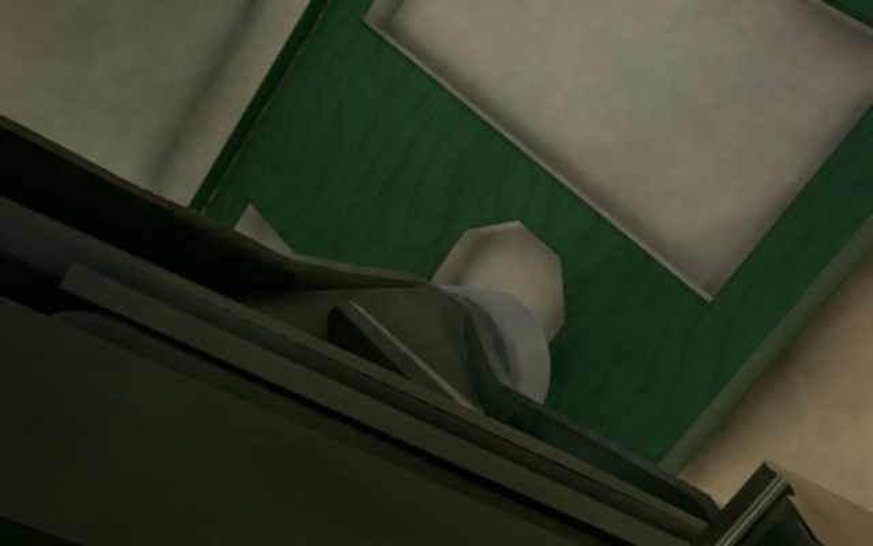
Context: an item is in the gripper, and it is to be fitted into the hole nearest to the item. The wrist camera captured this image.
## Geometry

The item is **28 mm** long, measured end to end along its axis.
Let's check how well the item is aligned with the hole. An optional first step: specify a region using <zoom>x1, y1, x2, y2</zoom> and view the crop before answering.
<zoom>280, 66, 760, 546</zoom>
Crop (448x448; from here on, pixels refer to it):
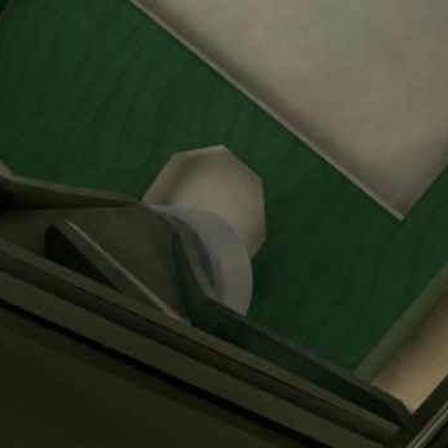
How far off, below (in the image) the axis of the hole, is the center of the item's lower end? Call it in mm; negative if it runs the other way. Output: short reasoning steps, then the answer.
Leading end at [189, 279], hole at [198, 217]
Gap along the axis ≈ 18.5 mm
Pushed straight in, it lands at [239, 282]
Its miss has a component of 59.2 px down in the image
Scale that way ≈ 4.96 px/mm
Offset = 59.2 / 4.96 = 11.9 mm
=> 11.9
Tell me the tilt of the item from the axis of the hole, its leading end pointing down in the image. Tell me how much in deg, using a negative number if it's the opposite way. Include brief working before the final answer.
Leading end at [189, 279]
10 mm back along its center line: [159, 281]
If it were straight, that would be at [159, 276]
The difference has a component of 4.9 px down in the image
At about 5.9 px/mm, that's 4.9 / 5.9 = 0.8 mm
Its tail end leans asin(0.8 / 10) = 5° that way, so its leading end points up in the image
=> -5
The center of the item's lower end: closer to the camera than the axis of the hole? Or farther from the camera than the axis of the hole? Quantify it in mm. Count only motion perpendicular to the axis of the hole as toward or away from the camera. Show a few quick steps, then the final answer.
Leading end at [189, 279], hole at [198, 217]
Gap along the axis ≈ 18.5 mm
Pushed straight in, it lands at [239, 282]
Its miss has a component of 48.5 px closer to the camera
Scale that way ≈ 4.31 px/mm
Offset = 48.5 / 4.31 = 11.3 mm
=> closer, 11.3 mm
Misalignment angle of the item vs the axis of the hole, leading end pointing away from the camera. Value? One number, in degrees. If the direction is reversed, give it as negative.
2
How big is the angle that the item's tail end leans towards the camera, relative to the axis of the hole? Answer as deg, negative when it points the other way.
2
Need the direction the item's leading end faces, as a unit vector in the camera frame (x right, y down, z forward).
[0.55, 0.04, 0.83]
